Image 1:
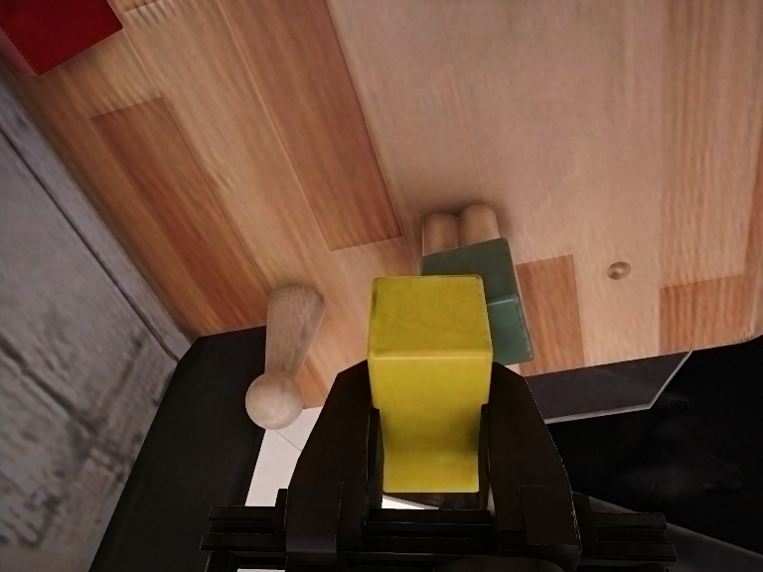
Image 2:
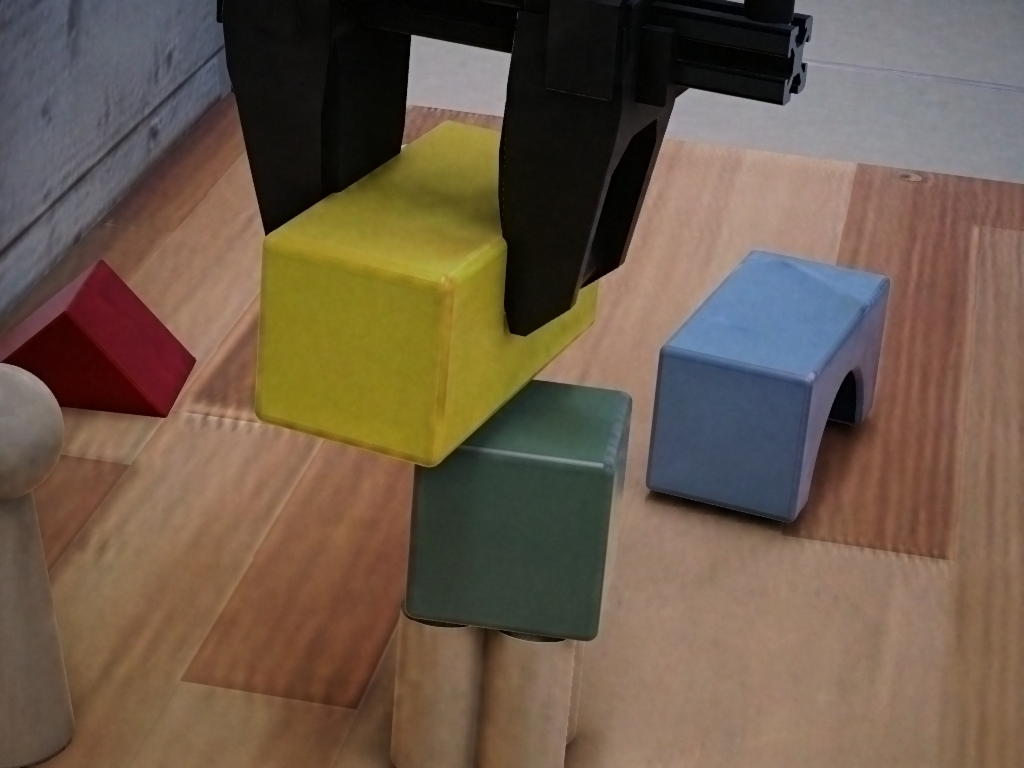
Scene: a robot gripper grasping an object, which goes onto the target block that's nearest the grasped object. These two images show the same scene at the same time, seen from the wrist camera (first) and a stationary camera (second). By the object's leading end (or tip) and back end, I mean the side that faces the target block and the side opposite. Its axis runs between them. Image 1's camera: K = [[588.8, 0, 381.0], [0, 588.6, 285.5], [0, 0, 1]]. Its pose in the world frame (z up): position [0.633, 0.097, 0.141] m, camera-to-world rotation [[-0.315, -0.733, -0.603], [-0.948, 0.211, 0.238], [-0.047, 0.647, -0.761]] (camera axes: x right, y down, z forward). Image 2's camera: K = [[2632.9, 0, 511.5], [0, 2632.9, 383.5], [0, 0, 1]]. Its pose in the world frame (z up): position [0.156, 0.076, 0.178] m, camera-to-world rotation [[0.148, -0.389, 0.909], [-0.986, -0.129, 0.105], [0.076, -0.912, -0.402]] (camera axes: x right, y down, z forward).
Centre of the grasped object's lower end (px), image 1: [427, 351]
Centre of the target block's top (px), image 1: [478, 340]
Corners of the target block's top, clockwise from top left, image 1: [418, 316], [520, 295], [536, 363], [443, 379]
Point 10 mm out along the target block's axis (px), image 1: [481, 365]
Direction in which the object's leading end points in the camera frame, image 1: [0.03, -0.66, 0.75]
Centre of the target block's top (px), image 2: [527, 414]
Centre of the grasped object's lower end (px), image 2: [432, 372]
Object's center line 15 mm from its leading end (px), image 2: [440, 279]
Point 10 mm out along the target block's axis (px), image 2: [533, 351]
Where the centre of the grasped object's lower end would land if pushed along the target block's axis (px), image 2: [431, 393]
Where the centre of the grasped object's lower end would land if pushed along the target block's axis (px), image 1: [427, 343]
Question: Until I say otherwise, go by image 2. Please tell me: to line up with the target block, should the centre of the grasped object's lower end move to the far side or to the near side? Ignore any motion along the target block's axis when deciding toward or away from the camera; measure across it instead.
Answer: Near side
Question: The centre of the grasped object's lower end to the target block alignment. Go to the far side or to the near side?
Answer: Near side
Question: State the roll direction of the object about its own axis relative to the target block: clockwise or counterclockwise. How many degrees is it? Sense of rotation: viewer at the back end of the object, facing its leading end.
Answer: 14.8 degrees clockwise
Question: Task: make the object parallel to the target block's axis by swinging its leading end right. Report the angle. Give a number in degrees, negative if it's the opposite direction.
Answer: +0.5
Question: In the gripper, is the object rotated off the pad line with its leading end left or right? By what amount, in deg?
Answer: 1.2 degrees left
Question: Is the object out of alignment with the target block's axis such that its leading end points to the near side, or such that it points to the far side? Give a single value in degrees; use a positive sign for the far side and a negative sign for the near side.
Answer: +1.0
